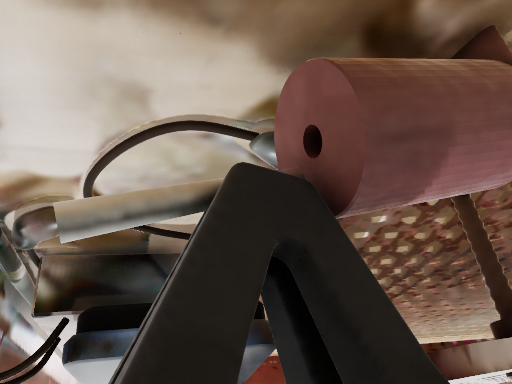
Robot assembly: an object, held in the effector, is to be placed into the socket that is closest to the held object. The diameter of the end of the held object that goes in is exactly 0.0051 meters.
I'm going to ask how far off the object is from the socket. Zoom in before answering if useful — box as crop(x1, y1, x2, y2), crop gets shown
crop(80, 60, 340, 320)
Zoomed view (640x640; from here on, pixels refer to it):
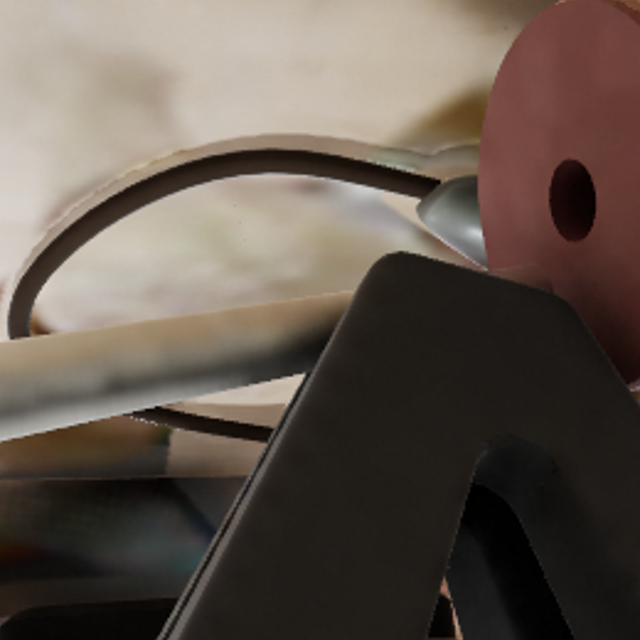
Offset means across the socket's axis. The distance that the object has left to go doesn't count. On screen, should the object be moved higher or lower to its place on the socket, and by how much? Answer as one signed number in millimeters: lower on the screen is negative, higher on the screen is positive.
+6.2 mm
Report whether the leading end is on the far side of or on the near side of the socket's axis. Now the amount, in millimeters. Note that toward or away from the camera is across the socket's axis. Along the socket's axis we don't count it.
Far side, 2.5 mm
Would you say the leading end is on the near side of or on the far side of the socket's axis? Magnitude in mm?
Far side, 2.5 mm
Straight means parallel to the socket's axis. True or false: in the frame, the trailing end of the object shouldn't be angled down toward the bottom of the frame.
True
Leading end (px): [537, 292]
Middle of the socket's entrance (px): [571, 200]
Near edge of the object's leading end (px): [553, 291]
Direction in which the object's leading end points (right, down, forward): [0.89, -0.17, 0.43]
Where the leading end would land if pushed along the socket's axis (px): [561, 289]
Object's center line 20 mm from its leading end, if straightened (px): [274, 327]
